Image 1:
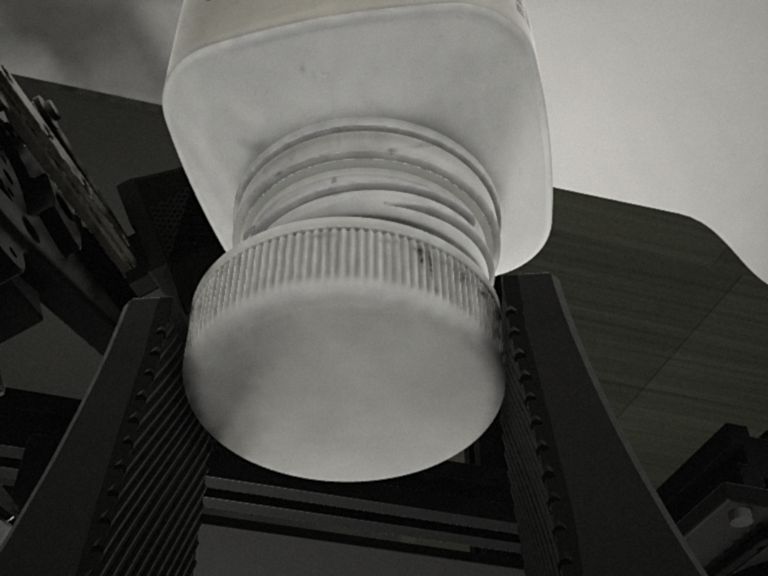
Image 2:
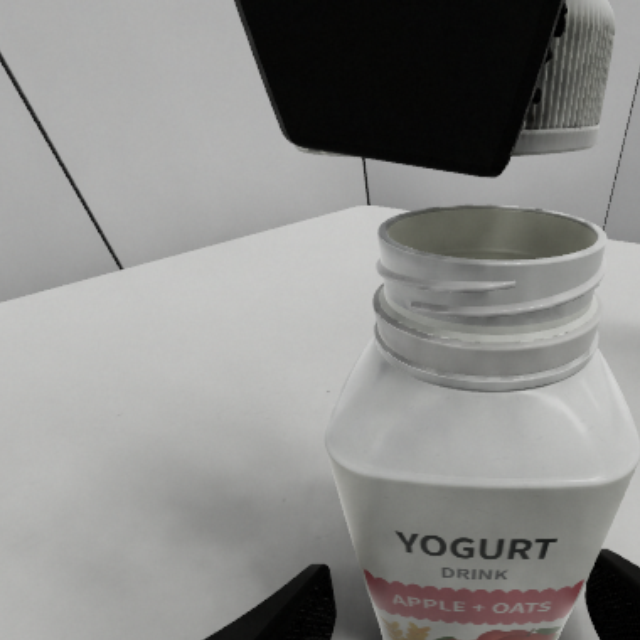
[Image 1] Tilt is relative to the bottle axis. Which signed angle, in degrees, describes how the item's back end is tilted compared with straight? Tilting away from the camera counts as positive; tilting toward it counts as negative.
-2°
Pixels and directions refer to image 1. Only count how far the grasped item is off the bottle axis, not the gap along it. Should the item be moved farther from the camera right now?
Yes
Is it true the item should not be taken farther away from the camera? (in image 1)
No
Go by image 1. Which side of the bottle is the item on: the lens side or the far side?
the lens side
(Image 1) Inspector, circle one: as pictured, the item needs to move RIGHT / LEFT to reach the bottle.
Right
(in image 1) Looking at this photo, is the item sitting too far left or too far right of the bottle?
It's sitting too far left.
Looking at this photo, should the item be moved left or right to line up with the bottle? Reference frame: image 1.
It should be moved right.
